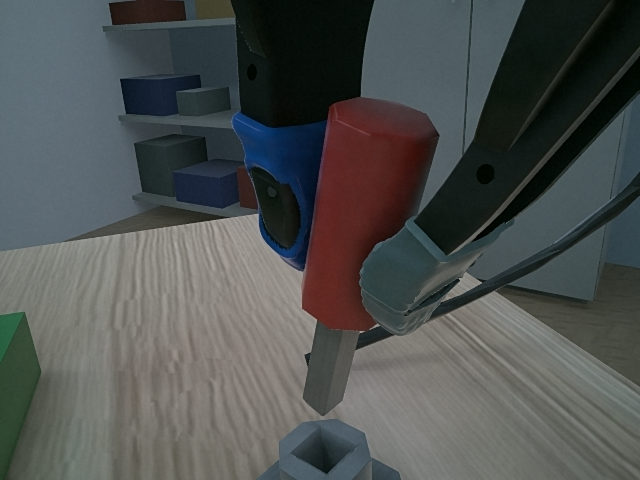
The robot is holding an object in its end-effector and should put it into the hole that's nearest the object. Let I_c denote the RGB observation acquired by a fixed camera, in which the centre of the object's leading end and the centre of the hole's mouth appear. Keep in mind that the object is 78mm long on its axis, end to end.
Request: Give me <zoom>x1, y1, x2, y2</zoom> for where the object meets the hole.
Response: <zoom>210, 250, 440, 480</zoom>
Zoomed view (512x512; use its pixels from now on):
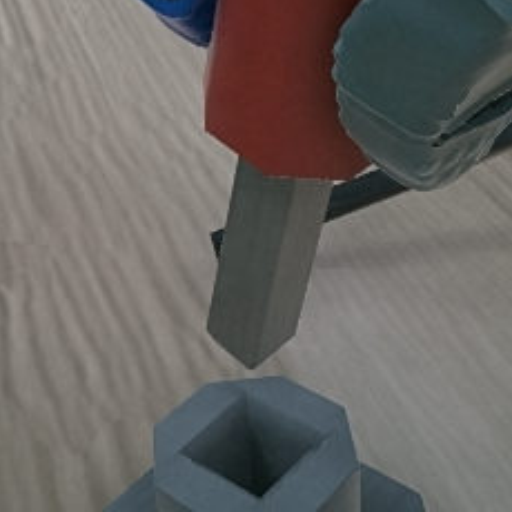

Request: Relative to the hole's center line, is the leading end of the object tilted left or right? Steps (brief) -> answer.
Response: Leading end at (248, 342)
30 mm back along its center line: (290, 149)
If it were straight, that would be at (237, 112)
The difference has a component of 50.3 px right
At about 9.59 px/mm, that's 50.3 / 9.59 = 5.2 mm
Its top leans asin(5.2 / 30) = 10° that way, so its leading end points left
Final answer: left

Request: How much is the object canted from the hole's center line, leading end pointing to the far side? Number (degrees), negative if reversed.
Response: +12

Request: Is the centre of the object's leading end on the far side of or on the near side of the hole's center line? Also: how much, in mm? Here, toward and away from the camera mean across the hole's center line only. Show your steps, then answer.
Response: Leading end at (248, 342), hole at (253, 444)
Gap along the axis ≈ 14.8 mm
Pushed straight in, it lands at (253, 443)
Its miss has a component of 1.6 px to the far side
Scale that way ≈ 6.09 px/mm
Offset = 1.6 / 6.09 = 0.3 mm
Final answer: 0.3 mm to the far side

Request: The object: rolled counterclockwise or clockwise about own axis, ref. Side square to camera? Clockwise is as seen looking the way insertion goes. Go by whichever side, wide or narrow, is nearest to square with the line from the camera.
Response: clockwise
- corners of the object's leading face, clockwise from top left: (204, 340), (245, 308), (291, 345), (250, 379)
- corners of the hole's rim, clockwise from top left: (182, 452), (246, 396), (323, 437), (261, 499)
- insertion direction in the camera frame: [0.04, 0.93, 0.36]
